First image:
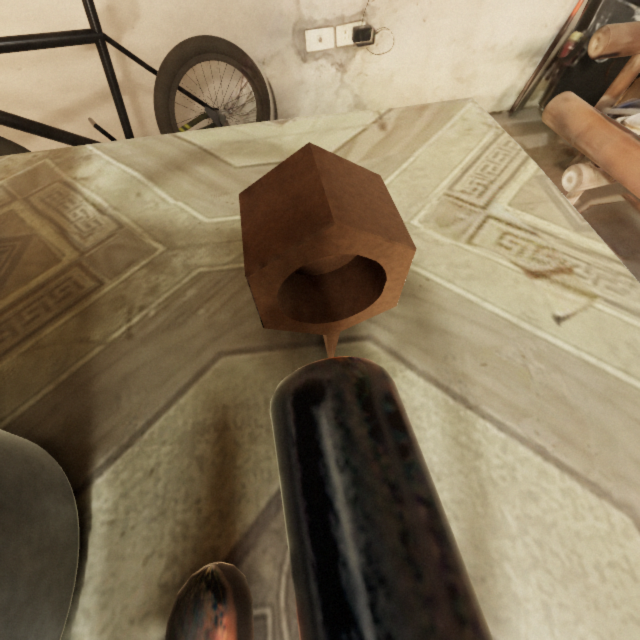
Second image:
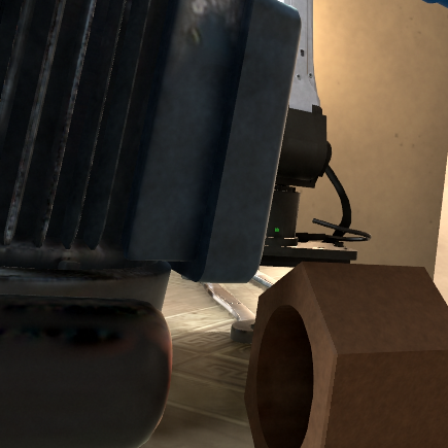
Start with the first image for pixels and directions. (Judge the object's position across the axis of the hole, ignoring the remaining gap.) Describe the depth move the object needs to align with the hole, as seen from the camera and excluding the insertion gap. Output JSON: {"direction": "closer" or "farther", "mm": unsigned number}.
{"direction": "farther", "mm": 1.0}
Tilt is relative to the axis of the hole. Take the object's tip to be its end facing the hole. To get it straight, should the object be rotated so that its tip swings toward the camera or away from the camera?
Toward the camera
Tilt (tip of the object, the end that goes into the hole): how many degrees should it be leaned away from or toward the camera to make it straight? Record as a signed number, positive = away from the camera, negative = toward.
-2°
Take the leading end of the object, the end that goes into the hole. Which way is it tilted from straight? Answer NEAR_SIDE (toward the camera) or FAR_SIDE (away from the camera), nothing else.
FAR_SIDE
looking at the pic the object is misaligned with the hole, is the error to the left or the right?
to the left
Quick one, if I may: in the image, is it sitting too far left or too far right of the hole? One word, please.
left
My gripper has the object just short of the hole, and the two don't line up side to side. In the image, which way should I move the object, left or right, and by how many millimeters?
Right, 6.2 mm
